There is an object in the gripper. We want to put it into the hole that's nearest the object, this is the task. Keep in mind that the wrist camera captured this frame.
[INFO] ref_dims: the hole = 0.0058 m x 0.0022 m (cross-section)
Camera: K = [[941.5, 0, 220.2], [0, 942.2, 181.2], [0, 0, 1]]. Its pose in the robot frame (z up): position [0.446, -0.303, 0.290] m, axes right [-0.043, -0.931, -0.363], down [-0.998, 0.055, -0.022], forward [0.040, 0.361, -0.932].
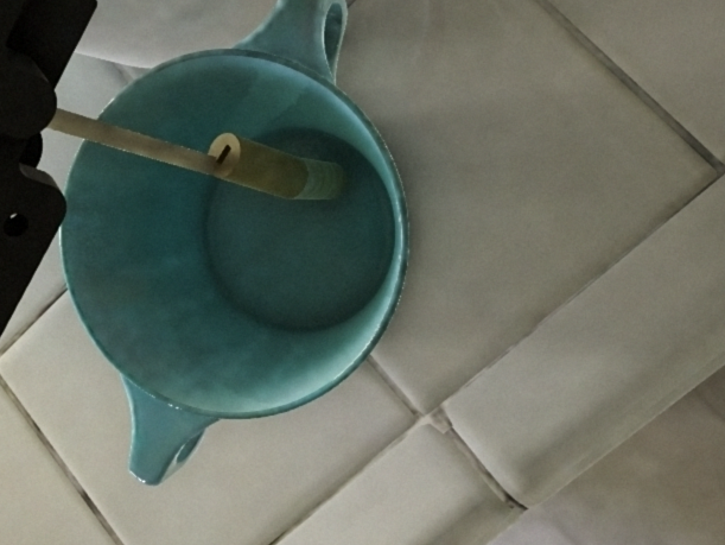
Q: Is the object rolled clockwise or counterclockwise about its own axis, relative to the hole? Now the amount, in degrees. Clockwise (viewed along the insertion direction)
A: Counterclockwise, 22°

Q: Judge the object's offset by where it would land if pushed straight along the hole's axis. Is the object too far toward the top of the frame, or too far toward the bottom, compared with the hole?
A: Too far toward the bottom

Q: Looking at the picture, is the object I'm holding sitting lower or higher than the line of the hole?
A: lower

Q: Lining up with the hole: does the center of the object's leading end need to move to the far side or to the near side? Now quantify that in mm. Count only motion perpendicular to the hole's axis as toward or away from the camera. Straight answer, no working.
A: Near side, 3 mm

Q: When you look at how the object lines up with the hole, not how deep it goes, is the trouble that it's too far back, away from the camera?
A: Yes

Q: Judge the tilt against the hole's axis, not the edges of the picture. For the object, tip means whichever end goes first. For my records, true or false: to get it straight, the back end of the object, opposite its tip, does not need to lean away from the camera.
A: False

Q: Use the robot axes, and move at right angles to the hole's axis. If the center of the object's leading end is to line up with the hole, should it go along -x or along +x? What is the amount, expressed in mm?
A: +x, 2 mm

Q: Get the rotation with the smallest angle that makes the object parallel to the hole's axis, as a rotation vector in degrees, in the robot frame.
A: [-2, 1, 0]

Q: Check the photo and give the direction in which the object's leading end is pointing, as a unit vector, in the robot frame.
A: [-0.19, -0.35, -0.92]
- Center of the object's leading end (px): (212, 165)
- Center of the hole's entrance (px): (223, 155)
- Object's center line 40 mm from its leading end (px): (93, 130)
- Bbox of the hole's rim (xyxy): [215, 143, 231, 166]
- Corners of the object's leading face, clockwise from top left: (213, 156), (216, 157), (211, 175), (207, 174)
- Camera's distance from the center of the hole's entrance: 24.0 cm
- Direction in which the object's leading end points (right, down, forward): [0.67, 0.19, 0.72]

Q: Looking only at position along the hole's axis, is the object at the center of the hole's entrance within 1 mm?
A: Yes
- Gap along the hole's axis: 0 mm
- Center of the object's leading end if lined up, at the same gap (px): (223, 155)
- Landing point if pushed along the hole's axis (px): (212, 165)
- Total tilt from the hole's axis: 2°
